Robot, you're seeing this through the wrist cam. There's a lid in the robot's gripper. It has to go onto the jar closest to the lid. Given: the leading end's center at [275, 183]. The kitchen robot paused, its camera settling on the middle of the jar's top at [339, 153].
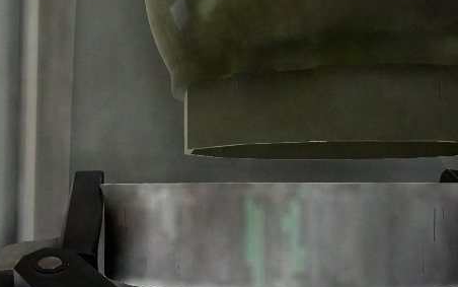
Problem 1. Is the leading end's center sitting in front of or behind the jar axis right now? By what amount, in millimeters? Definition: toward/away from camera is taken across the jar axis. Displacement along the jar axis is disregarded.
Can't tell exactly from this view: somewhere between 8.0 mm in front and 7.0 mm behind. I'd look again from closer, or from another side.

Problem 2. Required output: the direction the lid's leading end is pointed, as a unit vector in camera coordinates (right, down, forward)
[0.00, -1.00, 0.07]

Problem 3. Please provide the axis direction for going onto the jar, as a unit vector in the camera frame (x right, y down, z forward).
[0.00, -1.00, 0.07]

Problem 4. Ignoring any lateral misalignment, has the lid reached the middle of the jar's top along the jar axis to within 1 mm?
No

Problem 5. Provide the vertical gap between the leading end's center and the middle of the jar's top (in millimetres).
6.4

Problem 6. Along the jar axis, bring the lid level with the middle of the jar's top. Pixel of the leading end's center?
[274, 152]

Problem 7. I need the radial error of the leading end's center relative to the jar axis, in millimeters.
14.6
